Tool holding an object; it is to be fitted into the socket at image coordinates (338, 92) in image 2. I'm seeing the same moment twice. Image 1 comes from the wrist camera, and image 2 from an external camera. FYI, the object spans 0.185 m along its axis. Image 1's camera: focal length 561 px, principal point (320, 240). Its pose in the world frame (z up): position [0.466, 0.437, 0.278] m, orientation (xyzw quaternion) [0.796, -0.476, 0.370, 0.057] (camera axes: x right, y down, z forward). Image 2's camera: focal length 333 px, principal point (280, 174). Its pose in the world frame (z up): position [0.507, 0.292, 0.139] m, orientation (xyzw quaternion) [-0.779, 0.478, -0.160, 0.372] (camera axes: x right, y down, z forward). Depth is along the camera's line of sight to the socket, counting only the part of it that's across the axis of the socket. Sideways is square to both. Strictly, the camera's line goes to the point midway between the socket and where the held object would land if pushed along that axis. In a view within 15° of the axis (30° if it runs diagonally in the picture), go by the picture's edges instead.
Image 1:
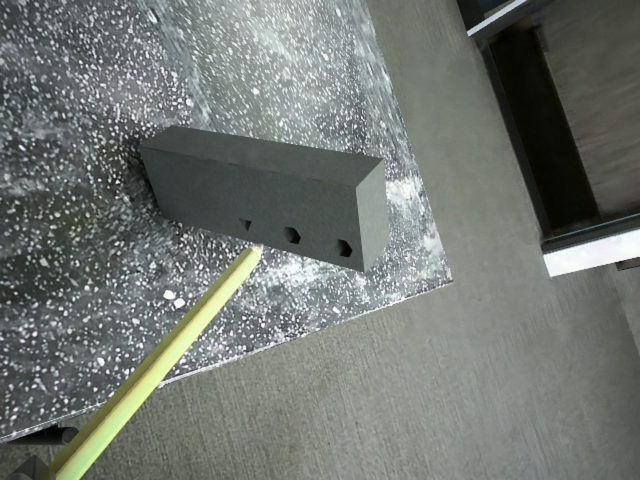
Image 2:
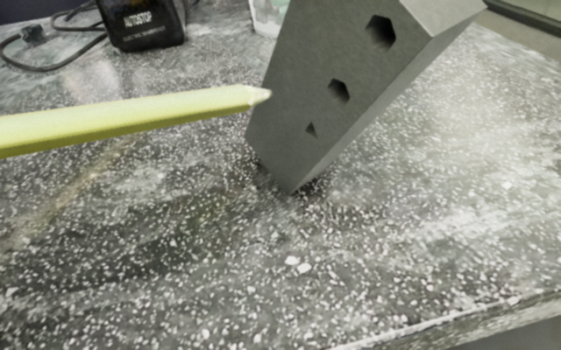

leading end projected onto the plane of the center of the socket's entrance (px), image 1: (289, 217)
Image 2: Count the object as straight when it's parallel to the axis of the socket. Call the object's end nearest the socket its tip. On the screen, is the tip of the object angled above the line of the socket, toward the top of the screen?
No
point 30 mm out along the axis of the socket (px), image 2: (270, 130)
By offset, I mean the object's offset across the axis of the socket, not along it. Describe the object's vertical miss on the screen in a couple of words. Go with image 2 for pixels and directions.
Too far up
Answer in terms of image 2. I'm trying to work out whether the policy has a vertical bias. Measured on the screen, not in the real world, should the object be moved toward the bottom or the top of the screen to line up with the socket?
Bottom
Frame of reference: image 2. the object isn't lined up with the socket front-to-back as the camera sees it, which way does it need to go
forward, toward the camera
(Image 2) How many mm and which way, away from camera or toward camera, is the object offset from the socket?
2.9 mm away from the camera.
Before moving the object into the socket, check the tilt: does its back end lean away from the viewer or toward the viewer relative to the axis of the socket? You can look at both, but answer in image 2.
toward
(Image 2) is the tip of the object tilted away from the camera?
yes
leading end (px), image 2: (270, 93)
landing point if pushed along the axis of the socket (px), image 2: (321, 68)
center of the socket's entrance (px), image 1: (291, 235)
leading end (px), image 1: (261, 244)
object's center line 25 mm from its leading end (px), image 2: (199, 104)
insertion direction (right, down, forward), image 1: [0.51, -0.55, 0.66]
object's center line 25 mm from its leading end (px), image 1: (235, 274)
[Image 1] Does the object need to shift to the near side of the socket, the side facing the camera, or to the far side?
far
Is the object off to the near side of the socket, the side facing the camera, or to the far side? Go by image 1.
near
